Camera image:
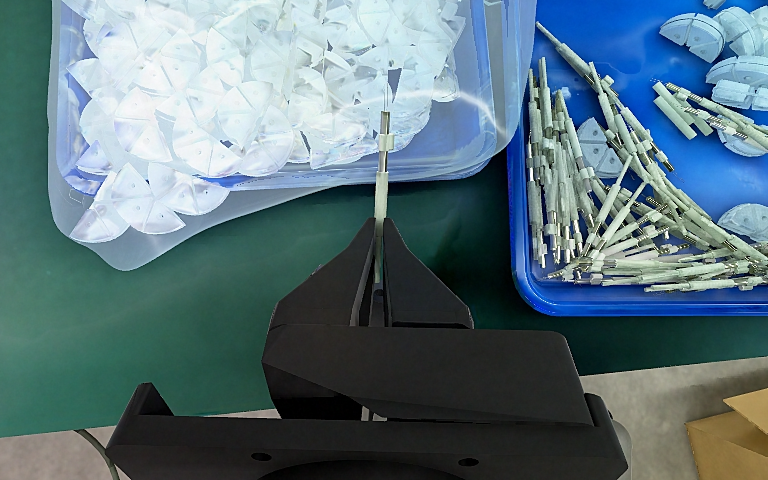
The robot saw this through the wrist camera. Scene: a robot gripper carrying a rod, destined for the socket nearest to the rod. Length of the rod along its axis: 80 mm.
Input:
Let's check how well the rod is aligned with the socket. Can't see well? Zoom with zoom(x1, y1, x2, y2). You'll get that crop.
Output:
zoom(310, 210, 410, 310)
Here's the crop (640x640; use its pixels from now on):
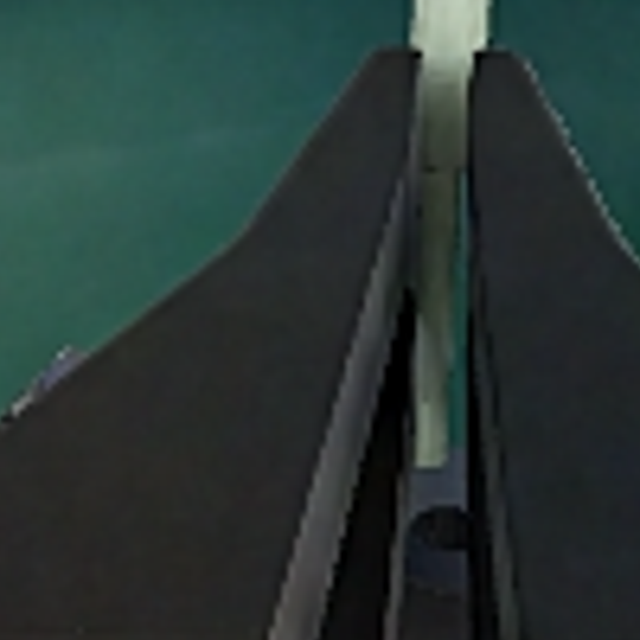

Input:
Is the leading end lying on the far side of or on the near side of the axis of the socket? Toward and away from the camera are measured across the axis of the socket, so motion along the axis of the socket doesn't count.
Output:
far side

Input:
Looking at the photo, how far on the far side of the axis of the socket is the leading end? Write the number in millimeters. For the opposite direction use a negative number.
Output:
+2

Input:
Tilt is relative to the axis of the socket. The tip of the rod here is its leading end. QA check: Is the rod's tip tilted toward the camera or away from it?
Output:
The tip is tilted 5° toward the camera.

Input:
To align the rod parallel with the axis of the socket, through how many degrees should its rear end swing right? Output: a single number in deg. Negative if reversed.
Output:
+4

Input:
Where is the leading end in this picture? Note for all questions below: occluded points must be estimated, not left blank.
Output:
[427, 461]

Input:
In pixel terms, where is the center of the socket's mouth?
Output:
[452, 529]

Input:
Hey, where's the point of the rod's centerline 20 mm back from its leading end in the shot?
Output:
[442, 180]

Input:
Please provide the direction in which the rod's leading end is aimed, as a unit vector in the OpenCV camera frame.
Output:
[-0.05, 0.94, 0.35]

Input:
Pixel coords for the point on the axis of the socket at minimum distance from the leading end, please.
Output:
[458, 482]

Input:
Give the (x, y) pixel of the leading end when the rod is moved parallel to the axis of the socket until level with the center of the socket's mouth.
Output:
[422, 508]
